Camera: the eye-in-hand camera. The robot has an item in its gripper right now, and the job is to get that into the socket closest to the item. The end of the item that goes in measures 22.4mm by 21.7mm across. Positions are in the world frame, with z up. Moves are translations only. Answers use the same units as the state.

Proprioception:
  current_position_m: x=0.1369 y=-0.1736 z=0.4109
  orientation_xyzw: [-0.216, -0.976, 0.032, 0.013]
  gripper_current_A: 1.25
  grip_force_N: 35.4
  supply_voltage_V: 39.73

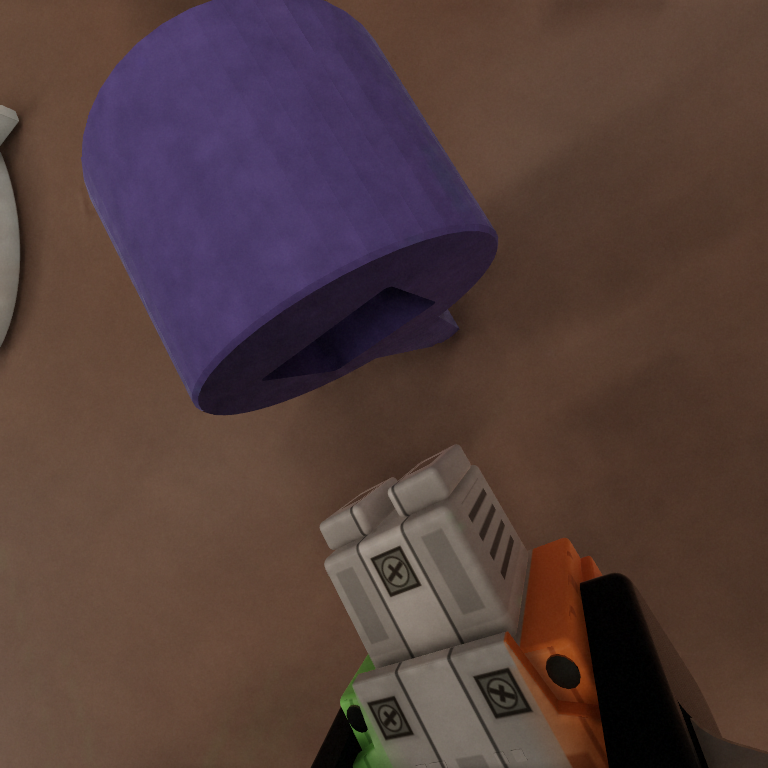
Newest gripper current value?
1.25 A
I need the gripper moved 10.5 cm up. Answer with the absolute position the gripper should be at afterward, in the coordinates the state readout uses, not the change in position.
x=0.1369 y=-0.1736 z=0.5159
